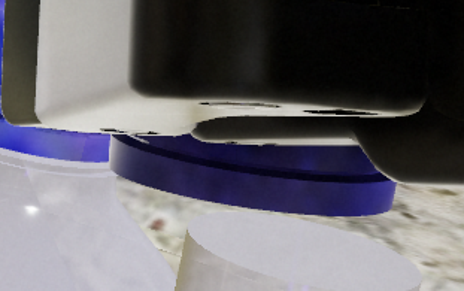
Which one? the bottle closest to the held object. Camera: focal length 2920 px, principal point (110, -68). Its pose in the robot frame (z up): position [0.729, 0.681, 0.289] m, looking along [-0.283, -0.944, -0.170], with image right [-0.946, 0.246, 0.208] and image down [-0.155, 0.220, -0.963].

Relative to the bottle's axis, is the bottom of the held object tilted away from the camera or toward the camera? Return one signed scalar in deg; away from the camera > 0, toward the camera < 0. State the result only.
-5
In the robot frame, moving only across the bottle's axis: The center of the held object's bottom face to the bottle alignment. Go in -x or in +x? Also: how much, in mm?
-x, 8.7 mm
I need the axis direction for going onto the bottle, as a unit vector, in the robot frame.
[0.00, 0.00, -1.00]
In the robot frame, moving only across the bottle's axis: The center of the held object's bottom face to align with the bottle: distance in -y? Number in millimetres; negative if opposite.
+2.1
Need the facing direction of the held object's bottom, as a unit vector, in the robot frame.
[-0.04, 0.11, -0.99]
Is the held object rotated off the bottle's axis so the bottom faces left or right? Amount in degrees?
Right, 4°
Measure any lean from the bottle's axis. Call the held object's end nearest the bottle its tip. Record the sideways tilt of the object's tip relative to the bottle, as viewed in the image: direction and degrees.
Right, 4°
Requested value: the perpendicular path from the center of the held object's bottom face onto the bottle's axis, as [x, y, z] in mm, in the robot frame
[-8.7, -2.1, 0.0]
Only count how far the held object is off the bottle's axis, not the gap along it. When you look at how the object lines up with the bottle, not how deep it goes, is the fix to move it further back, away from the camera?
Yes
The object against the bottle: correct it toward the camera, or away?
away
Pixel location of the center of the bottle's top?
(304, 250)
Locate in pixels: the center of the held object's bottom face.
(249, 186)
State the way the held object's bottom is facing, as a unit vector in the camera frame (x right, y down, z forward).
[-0.15, 0.99, 0.08]
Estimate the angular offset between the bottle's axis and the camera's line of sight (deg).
75°
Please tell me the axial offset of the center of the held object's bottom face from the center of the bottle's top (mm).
6.8 mm
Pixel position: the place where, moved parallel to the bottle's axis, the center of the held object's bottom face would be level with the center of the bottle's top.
(235, 246)
